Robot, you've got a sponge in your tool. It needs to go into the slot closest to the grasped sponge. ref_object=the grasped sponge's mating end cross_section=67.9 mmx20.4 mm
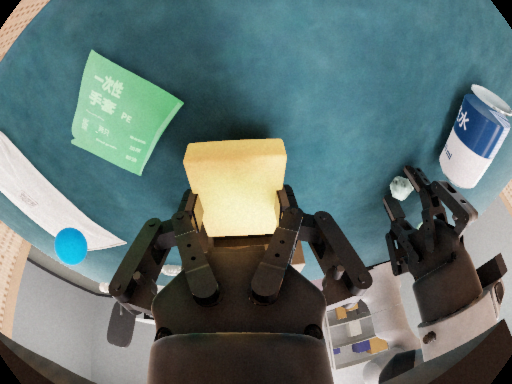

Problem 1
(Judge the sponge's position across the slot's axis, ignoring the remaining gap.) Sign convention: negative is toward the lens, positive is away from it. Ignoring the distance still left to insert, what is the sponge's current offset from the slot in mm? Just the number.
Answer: 2.4
